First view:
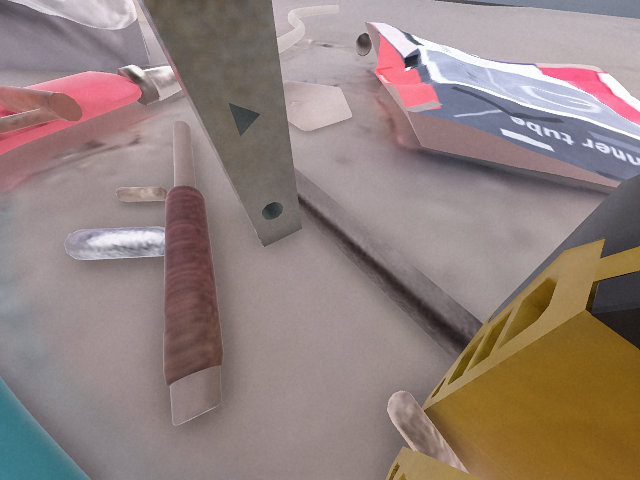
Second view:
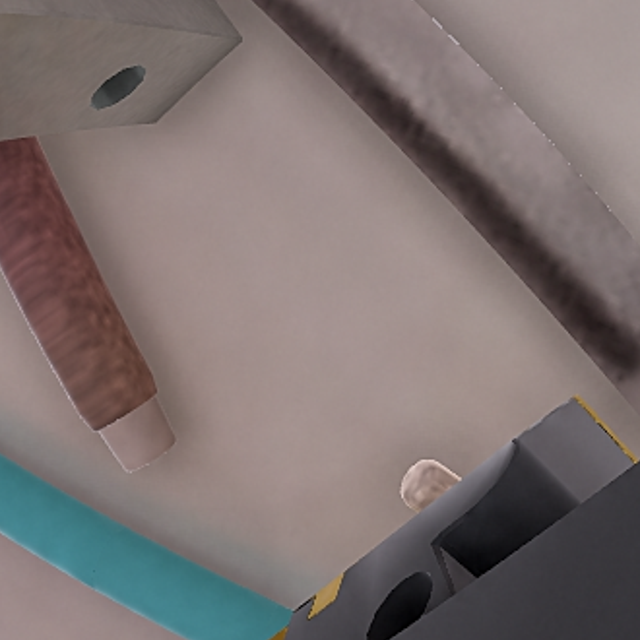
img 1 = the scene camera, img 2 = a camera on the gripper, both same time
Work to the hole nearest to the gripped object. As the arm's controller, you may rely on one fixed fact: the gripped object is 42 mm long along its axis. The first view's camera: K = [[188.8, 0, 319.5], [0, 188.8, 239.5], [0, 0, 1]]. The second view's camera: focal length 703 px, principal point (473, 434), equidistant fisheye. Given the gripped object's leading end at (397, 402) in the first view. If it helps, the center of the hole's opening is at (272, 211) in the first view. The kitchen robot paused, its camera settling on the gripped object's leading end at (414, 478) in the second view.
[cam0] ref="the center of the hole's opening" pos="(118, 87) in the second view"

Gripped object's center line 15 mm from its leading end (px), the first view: (435, 453)
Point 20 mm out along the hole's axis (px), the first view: (295, 246)
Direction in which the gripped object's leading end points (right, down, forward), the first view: [-0.60, -0.80, 0.06]
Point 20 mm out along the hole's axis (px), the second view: (189, 192)
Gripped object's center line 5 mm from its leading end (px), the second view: (437, 493)
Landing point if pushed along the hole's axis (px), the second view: (131, 84)
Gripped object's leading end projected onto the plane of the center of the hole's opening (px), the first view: (275, 214)
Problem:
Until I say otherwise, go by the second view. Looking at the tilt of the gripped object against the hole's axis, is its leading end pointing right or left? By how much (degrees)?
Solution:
Left, 17 degrees
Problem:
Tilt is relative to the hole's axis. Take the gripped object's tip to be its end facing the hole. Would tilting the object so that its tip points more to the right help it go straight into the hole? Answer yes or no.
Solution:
yes
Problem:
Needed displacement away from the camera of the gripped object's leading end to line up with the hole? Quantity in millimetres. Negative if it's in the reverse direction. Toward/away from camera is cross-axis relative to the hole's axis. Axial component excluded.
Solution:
-1.8
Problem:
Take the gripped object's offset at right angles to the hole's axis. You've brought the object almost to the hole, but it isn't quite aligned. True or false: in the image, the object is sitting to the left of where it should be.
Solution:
False
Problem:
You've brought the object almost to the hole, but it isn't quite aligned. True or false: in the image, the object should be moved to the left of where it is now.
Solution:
True
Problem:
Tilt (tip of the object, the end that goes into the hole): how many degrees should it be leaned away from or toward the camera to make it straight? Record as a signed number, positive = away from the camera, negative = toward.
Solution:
16°
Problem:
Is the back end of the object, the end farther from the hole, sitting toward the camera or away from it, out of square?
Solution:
Away from it
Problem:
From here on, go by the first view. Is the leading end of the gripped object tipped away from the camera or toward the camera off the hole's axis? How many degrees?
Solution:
Toward, 23 degrees
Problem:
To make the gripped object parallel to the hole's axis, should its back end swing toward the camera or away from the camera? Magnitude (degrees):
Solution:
Toward, 23 degrees
